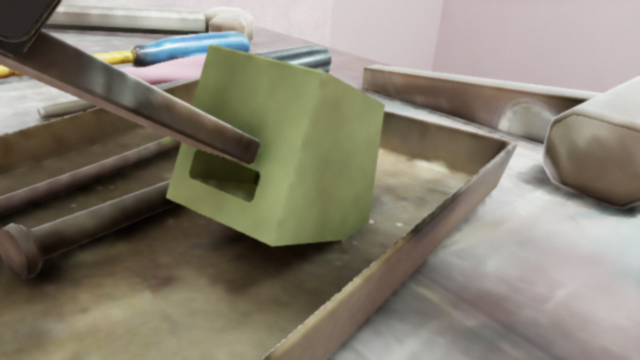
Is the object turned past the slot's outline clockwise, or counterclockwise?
counterclockwise
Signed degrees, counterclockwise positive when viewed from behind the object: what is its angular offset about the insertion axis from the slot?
+3
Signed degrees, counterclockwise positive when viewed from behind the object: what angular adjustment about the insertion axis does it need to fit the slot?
-3
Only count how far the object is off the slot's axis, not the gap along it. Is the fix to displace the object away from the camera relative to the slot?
Yes
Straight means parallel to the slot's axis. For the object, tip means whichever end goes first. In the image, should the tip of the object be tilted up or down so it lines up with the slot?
up
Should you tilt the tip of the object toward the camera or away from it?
away
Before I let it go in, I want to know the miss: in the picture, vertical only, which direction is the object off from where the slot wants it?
Up
